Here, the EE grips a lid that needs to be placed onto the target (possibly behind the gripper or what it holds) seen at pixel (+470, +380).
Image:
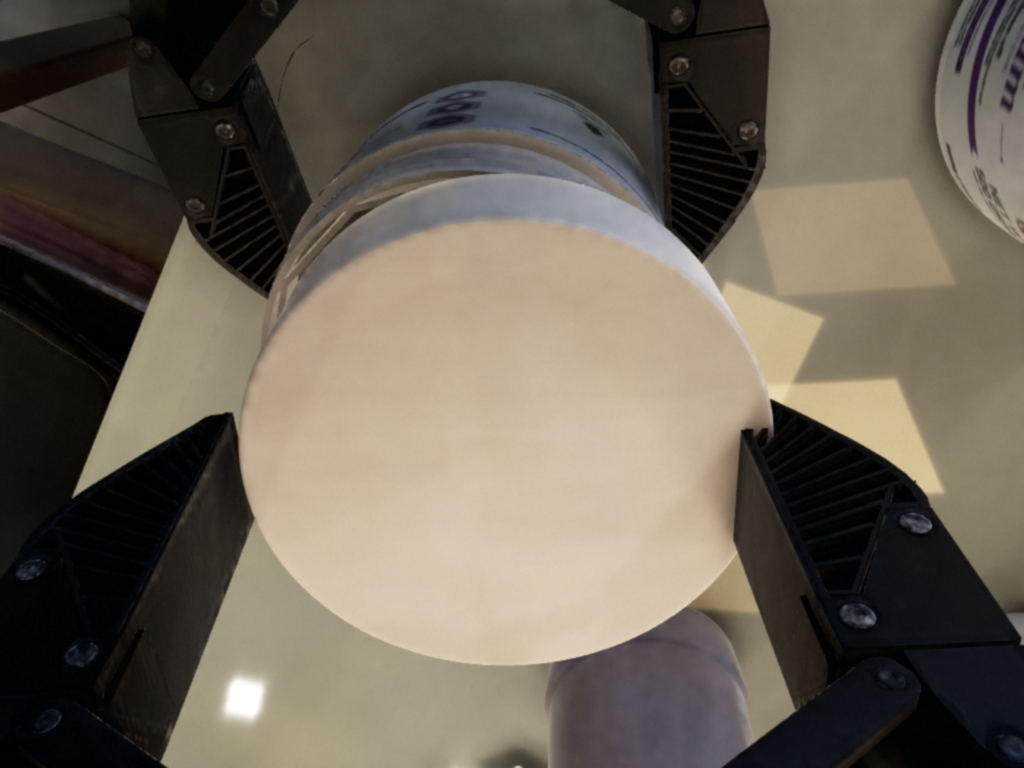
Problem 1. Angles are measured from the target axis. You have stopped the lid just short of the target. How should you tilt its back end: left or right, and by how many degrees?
Left, 4°
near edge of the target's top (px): (502,171)
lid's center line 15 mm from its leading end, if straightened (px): (501,442)
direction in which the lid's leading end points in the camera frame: [-0.01, -0.48, 0.88]
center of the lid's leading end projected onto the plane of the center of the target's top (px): (508,386)
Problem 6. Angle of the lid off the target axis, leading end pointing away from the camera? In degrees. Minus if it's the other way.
1
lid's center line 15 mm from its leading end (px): (506,442)
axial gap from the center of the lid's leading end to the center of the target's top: 8.4 mm
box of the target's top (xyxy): [259, 171, 684, 547]
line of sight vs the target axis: 29 deg
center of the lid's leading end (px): (506,405)
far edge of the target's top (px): (445,544)
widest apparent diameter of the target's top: 425 px
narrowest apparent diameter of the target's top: 369 px
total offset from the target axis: 8.7 mm
